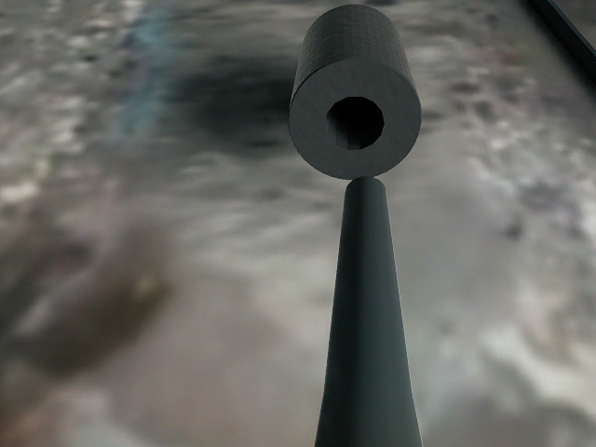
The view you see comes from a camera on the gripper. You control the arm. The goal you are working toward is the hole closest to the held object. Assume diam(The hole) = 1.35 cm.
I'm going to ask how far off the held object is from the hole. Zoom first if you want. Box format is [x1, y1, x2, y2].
[210, 20, 520, 330]
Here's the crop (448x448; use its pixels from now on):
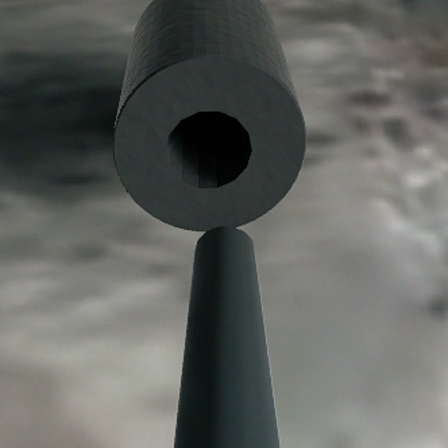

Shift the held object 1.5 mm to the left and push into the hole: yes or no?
No. Tilt the held object's tail end 4 degrees toward the viewer, pivoting on its leading end. Then make that move, and push it straight in.
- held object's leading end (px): (224, 250)
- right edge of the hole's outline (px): (251, 147)
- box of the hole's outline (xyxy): [165, 111, 251, 188]
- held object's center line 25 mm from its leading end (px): (226, 395)
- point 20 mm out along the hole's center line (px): (211, 214)
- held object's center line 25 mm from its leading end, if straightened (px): (233, 384)
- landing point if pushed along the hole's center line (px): (218, 152)
